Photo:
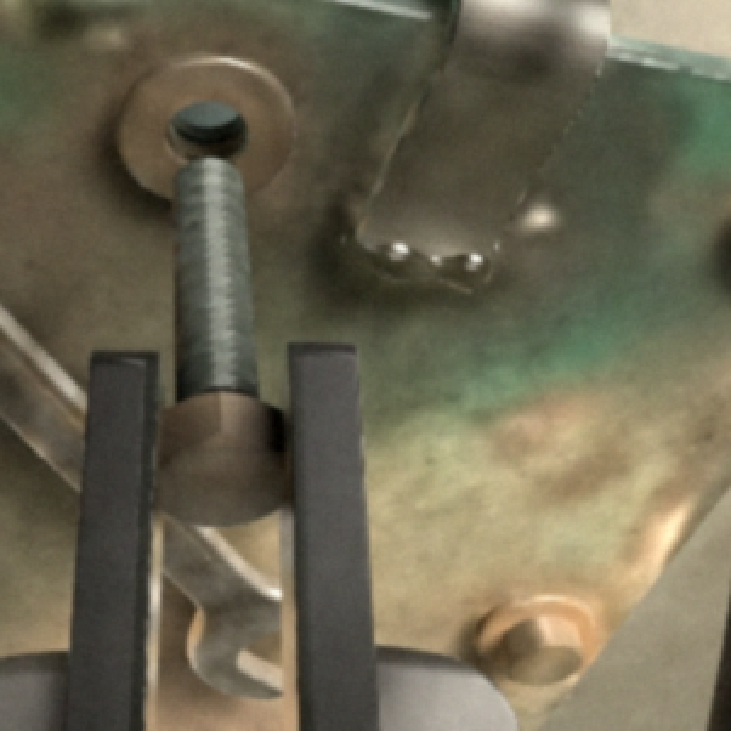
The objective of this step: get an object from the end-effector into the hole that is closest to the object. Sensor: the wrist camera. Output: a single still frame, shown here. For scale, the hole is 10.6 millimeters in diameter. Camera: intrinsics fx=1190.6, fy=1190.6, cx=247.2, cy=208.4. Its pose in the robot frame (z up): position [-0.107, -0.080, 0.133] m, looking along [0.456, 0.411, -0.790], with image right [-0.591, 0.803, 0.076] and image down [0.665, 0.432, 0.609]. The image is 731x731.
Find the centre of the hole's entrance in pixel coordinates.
[206, 136]
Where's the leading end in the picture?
[207, 181]
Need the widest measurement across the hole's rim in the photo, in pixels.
84
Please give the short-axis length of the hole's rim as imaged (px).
70
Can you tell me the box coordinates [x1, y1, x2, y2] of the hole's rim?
[164, 101, 248, 170]
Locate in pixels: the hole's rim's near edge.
[203, 100]
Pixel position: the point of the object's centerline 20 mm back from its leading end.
[212, 295]
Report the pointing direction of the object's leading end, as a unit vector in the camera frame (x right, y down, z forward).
[-0.05, -0.68, 0.73]
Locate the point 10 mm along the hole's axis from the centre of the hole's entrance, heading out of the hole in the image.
[210, 181]
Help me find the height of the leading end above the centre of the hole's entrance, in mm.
7.5
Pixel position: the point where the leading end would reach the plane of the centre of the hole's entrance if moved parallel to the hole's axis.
[204, 148]
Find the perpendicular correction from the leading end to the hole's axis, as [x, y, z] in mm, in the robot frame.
[-1.6, -0.9, 0.0]
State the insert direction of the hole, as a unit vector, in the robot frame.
[0.00, 0.00, -1.00]
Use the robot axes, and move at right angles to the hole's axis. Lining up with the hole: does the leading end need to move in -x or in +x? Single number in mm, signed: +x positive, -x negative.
-1.6
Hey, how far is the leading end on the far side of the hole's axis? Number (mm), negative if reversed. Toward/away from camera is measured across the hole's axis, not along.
1.8
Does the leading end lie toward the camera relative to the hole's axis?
No
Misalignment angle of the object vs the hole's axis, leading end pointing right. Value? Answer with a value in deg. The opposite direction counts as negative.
1
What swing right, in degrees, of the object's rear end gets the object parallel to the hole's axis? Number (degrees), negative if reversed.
1
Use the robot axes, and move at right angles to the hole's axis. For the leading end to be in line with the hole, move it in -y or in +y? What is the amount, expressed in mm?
0.9 mm -y
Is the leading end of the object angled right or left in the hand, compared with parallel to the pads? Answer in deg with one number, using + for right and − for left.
-2
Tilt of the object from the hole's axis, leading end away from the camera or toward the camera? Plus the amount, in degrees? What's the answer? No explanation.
5 degrees toward
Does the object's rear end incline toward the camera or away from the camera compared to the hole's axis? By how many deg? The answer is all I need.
5 degrees away
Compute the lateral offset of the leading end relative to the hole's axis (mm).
1.8
